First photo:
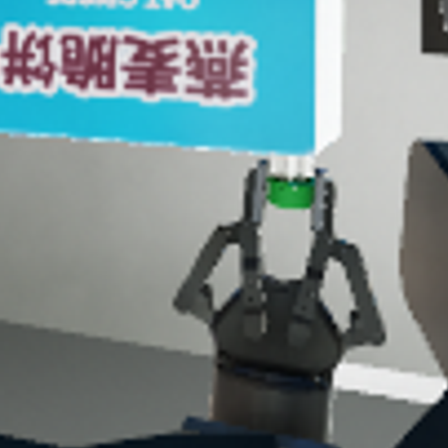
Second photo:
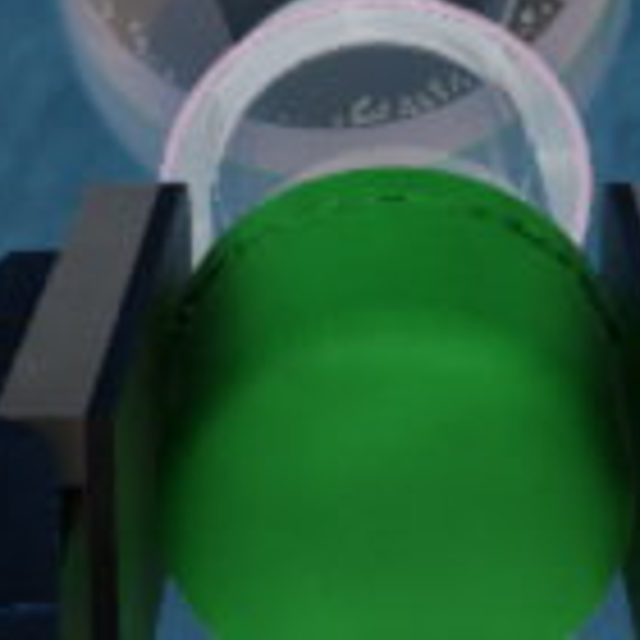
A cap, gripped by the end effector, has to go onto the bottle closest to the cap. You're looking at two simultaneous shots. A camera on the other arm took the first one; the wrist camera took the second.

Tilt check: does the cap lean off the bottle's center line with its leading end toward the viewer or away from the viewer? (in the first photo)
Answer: toward

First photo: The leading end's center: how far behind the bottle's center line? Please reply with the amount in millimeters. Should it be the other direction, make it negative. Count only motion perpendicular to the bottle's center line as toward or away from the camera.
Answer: 2.4

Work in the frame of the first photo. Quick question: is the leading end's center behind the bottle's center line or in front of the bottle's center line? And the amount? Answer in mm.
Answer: behind, 2.4 mm

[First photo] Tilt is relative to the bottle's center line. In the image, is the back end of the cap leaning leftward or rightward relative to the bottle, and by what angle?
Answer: Leftward, 4°

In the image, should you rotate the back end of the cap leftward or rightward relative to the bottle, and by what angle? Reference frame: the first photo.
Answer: Rightward, 4°
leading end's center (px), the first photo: (291, 177)
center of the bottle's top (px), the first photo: (291, 175)
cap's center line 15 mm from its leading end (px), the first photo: (289, 200)
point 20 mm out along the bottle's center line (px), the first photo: (290, 206)
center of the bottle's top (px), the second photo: (391, 311)
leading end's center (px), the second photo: (394, 359)
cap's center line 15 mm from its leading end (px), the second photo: (394, 509)
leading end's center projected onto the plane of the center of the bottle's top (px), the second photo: (392, 343)
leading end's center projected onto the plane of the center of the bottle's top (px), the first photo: (291, 174)

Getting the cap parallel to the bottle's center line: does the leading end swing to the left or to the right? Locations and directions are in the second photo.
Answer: left

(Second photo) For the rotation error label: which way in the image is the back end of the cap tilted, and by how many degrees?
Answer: Left, 4°
